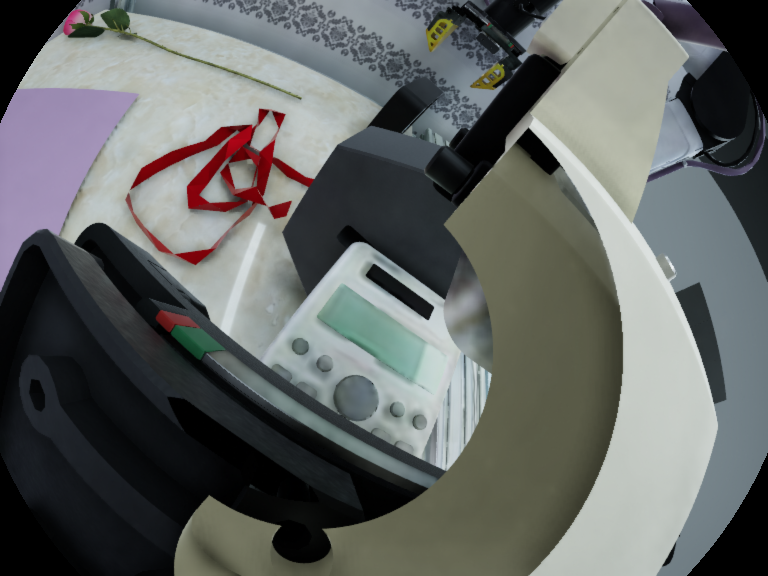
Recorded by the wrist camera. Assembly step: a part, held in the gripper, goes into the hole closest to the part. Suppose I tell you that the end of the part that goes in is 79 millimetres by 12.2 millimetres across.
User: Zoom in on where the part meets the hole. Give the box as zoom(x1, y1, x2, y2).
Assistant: zoom(230, 170, 520, 460)
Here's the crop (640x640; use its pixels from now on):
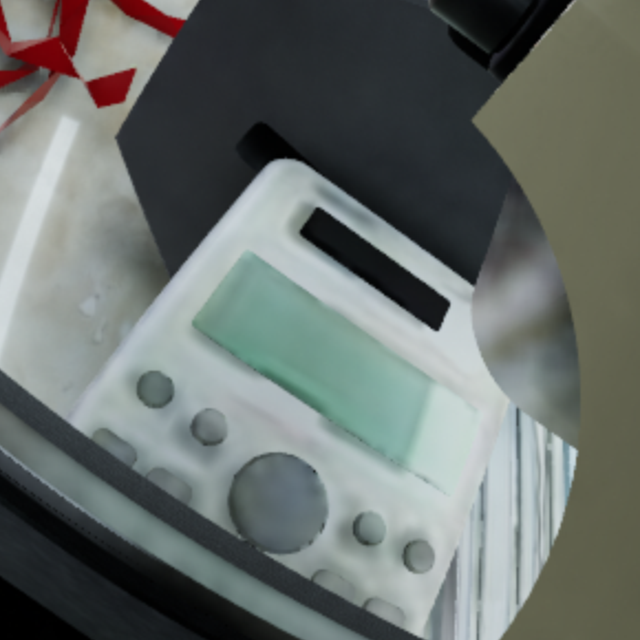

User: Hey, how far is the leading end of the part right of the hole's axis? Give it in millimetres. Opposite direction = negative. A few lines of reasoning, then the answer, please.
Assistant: Leading end at (403, 250), hole at (364, 243)
Gap along the axis ≈ 1.2 mm
Pushed straight in, it lands at (405, 247)
Its miss has a component of 37.8 px right
Scale that way ≈ 3.92 px/mm
Offset = 37.8 / 3.92 = 9.6 mm
Answer: 9.6

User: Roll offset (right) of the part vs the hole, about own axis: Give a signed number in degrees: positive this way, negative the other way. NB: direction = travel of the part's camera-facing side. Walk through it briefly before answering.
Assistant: Across its leading end, its midline runs from (286, 165) to (512, 330)
Matched to the hole, that would run from (298, 150) to (494, 339)
So it's rolled about 11° left
Answer: -11

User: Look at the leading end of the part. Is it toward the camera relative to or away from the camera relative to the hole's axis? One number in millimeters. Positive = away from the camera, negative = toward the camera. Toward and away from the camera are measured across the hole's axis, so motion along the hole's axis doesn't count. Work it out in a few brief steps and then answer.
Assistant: Leading end at (403, 250), hole at (364, 243)
Gap along the axis ≈ 1.2 mm
Pushed straight in, it lands at (405, 247)
Its miss has a component of 16.0 px toward the camera
Scale that way ≈ 2.58 px/mm
Offset = 16.0 / 2.58 = 6.2 mm
Answer: -6.2

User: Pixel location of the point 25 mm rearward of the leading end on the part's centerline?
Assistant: (364, 323)

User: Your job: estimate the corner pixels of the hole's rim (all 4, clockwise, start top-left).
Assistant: (260, 117), (489, 332), (449, 347), (231, 149)

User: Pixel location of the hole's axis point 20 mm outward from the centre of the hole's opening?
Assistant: (332, 298)

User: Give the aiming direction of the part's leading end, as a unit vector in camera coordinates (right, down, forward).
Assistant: [0.42, -0.67, 0.61]

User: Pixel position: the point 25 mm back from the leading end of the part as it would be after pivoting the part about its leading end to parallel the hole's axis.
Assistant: (366, 323)

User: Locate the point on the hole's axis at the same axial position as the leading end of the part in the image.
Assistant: (362, 246)
